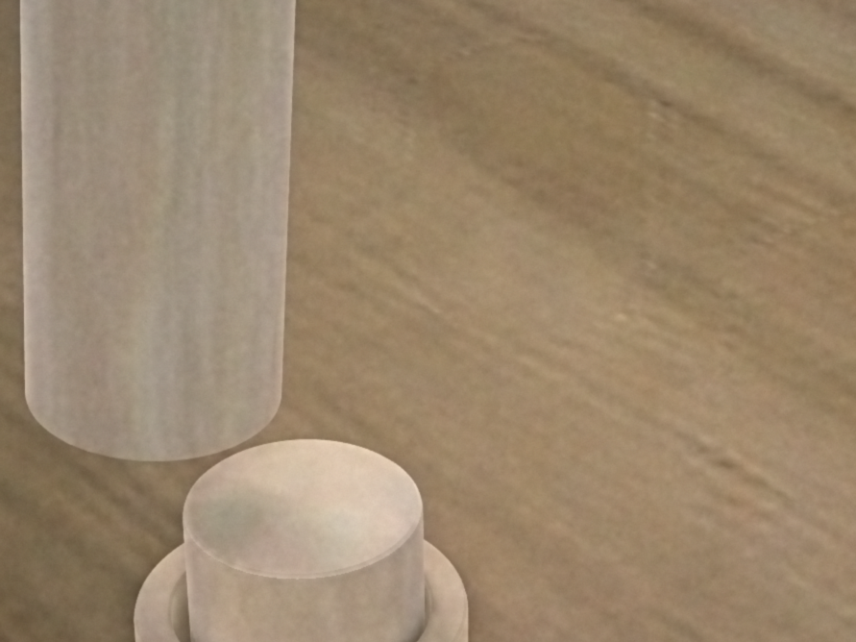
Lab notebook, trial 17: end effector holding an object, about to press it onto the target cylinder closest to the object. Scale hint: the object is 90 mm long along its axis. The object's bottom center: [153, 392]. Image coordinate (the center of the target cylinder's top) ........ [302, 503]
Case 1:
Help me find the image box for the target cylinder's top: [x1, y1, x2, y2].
[182, 435, 422, 575]
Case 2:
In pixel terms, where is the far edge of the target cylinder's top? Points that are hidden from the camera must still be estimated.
[297, 435]
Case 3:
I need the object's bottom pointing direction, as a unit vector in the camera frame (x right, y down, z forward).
[-0.08, 0.84, 0.54]
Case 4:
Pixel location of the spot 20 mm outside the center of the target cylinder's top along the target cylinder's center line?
[297, 365]
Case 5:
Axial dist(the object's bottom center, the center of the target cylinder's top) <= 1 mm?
no
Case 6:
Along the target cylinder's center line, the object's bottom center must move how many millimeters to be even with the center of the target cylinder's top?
18.5 mm
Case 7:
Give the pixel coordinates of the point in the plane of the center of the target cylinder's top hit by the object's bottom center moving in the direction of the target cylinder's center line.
[163, 521]
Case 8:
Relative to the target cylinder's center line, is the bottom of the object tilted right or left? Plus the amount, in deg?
left, 4°
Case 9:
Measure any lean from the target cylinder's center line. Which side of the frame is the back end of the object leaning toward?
Right
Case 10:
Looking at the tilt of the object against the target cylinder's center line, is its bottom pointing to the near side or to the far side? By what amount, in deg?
near side, 1°
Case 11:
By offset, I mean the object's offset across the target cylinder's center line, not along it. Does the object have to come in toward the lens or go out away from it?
out
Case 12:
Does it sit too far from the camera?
No.
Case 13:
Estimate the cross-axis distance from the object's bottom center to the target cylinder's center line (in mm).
16.9 mm
